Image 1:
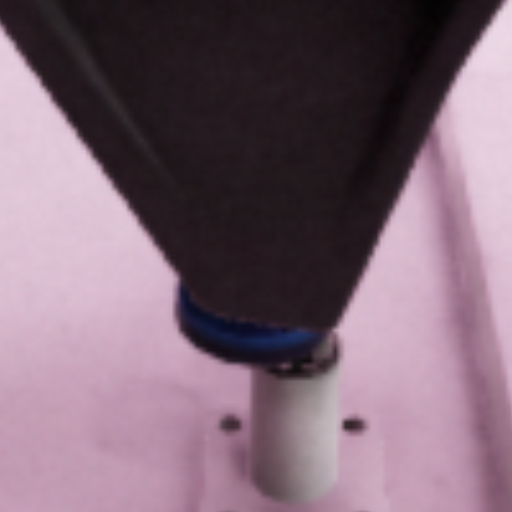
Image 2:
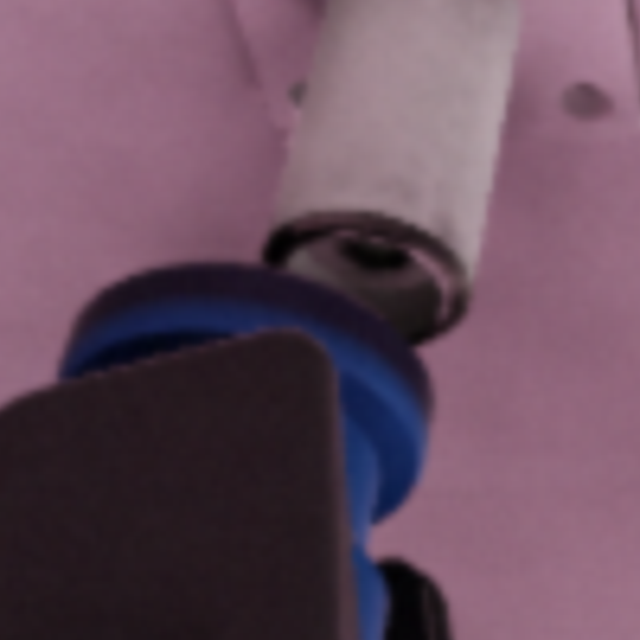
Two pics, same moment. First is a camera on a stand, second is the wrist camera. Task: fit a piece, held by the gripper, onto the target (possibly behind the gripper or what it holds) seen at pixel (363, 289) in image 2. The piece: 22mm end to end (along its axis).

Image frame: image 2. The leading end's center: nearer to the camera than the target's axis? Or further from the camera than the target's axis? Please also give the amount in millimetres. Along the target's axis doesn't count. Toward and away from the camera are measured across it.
further, 2 mm
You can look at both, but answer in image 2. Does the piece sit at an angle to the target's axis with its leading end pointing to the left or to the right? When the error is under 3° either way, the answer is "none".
none
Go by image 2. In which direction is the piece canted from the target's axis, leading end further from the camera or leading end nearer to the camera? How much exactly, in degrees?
further, 1°
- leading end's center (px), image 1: (253, 317)
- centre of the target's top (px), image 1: (296, 343)
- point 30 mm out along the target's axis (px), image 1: (303, 56)
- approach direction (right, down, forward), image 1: [-0.02, 0.92, 0.39]
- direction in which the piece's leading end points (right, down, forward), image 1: [-0.05, 0.92, 0.38]
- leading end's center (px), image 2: (251, 371)
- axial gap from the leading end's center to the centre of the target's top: 4 mm
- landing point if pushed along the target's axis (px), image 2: (270, 297)
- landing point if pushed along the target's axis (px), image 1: (253, 348)
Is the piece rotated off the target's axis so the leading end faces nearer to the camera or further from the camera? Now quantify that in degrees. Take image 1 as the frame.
nearer, 1°
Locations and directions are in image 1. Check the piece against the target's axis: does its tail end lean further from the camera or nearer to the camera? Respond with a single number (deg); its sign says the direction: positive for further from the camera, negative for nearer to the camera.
+1
